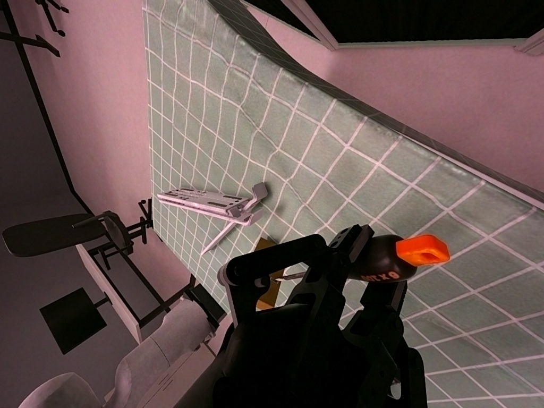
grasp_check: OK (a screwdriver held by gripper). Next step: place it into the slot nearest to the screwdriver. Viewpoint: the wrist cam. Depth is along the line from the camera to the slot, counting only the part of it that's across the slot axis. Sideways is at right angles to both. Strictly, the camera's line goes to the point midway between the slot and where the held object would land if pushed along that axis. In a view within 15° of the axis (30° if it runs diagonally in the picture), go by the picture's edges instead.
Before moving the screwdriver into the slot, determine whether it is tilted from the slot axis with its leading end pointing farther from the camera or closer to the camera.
farther
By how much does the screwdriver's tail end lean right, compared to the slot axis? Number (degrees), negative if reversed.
17
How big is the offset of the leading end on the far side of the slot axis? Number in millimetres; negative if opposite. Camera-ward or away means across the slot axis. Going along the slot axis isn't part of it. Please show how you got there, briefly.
Leading end at [277, 279], slot at [274, 280]
Gap along the axis ≈ 7.6 mm
Pushed straight in, it lands at [275, 282]
Its miss has a component of 1.1 px closer to the camera
Scale that way ≈ 0.59 px/mm
Offset = 1.1 / 0.59 = 1.9 mm
Final answer: -1.9
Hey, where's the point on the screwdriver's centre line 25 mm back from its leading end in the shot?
[285, 278]
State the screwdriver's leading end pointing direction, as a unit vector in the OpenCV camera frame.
[-0.42, 0.42, 0.80]
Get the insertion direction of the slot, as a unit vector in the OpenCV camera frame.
[-0.34, 0.74, 0.57]
